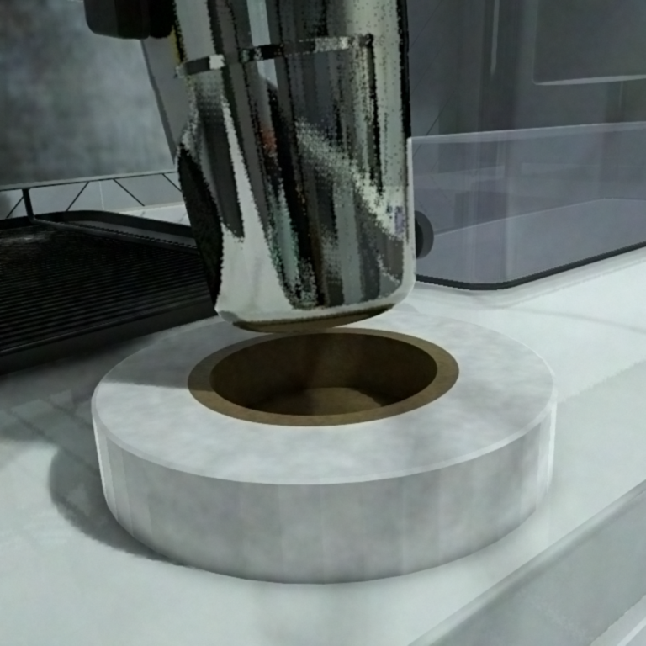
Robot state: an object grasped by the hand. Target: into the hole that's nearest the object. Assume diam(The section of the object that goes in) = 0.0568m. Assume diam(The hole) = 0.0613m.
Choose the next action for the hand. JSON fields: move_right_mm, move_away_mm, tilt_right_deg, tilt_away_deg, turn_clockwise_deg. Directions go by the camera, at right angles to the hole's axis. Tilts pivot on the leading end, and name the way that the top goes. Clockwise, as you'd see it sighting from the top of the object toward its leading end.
{"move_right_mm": 0.7, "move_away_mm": -4.6, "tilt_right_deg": 6, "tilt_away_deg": -3, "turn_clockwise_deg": 0}
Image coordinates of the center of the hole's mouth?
(323, 367)
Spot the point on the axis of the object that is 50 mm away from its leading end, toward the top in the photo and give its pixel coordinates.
(290, 118)
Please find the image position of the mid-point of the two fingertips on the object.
(261, 58)
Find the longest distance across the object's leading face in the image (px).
179 px
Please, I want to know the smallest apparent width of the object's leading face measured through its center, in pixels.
40 px
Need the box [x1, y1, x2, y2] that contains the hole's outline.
[210, 333, 437, 415]
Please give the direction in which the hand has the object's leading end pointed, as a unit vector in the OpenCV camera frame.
[0.14, 0.96, 0.24]
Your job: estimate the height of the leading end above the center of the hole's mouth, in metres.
0.015 m
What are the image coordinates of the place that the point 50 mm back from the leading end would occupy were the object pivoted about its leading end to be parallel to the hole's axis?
(309, 116)
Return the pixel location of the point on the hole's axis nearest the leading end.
(321, 315)
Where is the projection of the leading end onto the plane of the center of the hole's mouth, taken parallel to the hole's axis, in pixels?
(320, 361)
